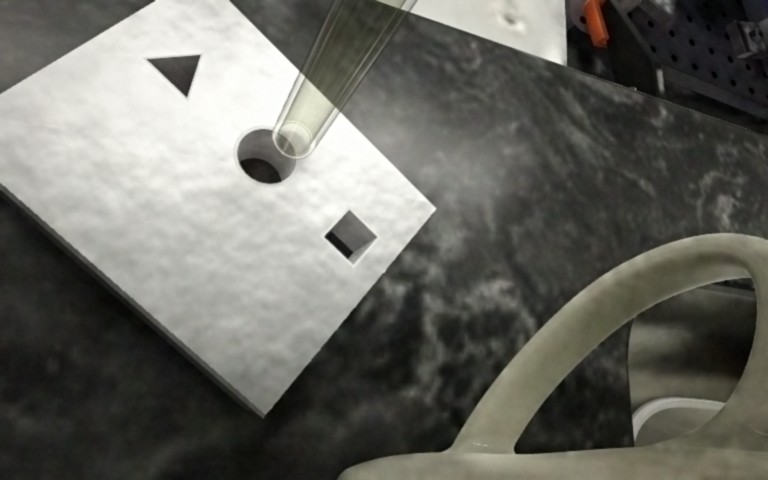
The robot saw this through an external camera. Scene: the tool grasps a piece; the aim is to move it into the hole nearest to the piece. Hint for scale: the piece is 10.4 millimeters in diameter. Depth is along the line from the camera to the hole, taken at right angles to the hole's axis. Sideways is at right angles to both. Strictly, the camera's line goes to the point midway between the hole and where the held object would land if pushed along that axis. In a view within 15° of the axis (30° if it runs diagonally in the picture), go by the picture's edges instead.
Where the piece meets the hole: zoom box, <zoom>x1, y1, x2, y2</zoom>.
<zoom>180, 60, 370, 250</zoom>
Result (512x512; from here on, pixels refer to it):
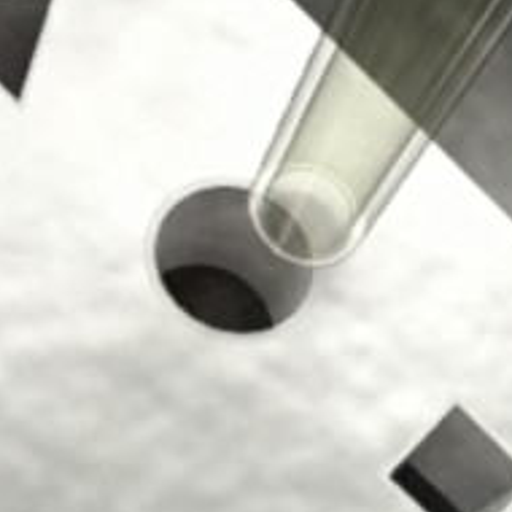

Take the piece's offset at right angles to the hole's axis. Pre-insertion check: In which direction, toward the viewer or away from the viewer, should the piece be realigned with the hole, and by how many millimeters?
Toward the viewer, 5.6 mm

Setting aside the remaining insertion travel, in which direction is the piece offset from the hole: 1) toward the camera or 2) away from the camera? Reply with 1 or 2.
2

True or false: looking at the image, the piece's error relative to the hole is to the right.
True

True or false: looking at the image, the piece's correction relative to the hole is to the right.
False

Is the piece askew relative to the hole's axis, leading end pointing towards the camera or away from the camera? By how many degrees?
0 degrees

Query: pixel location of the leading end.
[306, 213]

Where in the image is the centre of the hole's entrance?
[235, 258]

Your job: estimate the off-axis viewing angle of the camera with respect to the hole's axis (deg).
25 degrees

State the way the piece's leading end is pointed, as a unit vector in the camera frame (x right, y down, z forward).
[-0.40, 0.23, 0.89]

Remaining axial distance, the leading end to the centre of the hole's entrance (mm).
3.0 mm

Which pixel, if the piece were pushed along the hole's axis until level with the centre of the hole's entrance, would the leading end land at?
[299, 227]
